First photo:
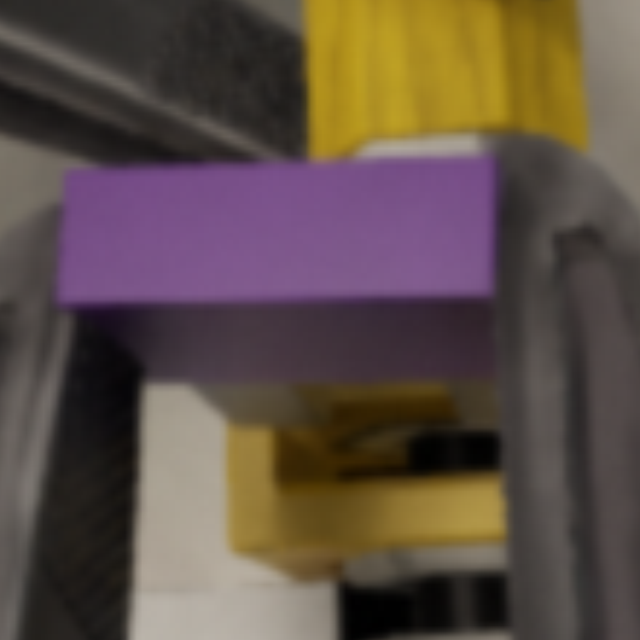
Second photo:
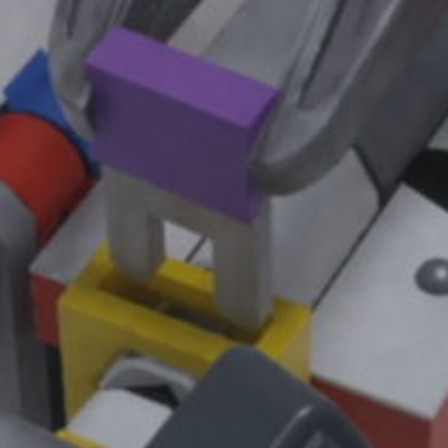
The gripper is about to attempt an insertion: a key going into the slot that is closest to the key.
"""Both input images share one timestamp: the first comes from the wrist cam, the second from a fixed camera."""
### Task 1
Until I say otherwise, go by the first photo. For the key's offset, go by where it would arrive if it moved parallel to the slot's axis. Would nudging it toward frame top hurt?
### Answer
Yes
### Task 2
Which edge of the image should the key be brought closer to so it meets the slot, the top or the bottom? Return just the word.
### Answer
bottom
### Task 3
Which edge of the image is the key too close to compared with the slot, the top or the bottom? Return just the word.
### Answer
top
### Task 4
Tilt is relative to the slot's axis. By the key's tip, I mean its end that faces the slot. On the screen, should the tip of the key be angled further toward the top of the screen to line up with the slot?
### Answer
Yes
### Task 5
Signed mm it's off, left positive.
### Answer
2.0 mm
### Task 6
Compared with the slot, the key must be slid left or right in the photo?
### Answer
Right
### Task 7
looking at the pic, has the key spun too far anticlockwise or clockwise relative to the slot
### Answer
clockwise
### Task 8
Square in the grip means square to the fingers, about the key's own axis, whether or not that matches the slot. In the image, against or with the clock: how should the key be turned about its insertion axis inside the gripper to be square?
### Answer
against the clock
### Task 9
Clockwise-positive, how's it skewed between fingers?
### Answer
+6°
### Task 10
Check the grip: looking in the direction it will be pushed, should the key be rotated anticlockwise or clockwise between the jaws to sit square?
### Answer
It should be rotated anticlockwise between the jaws.
